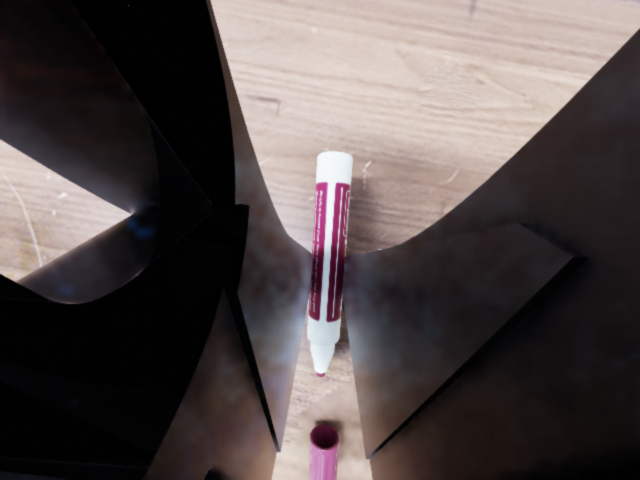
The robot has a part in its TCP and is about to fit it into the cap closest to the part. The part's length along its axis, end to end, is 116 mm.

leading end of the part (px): (320, 376)
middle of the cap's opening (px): (324, 436)
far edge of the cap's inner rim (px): (325, 425)
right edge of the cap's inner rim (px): (337, 437)
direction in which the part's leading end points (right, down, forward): [-0.06, 0.99, 0.13]
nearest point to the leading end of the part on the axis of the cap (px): (328, 370)
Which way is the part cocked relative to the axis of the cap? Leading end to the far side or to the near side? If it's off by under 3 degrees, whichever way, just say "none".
far side
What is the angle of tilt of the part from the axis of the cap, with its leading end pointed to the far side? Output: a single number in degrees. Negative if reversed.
12
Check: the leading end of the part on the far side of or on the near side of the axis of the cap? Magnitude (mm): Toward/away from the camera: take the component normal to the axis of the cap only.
6.5 mm to the near side
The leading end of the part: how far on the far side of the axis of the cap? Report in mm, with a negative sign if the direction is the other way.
-6.5
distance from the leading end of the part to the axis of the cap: 7.8 mm
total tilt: 12 degrees
